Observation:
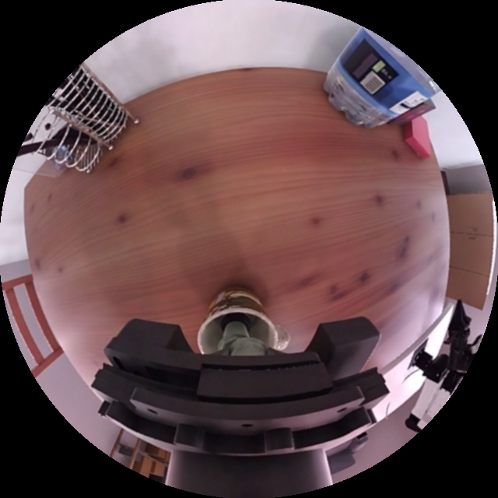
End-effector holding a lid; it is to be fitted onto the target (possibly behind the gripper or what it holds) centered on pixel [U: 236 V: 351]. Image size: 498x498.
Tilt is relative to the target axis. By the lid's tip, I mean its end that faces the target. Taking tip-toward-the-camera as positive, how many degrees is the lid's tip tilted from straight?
-9 degrees

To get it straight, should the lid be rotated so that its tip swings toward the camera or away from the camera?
Toward the camera

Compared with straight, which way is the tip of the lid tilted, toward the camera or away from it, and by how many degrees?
Away from the camera, 9°

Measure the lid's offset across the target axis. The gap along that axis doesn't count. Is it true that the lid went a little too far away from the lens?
No

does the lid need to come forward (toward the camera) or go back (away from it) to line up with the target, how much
back, 2.1 mm

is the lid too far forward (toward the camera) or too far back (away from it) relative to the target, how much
too far forward, 2.1 mm

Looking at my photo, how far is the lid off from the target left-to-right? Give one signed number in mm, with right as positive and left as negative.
+10.3 mm

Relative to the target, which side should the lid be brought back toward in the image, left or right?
Left
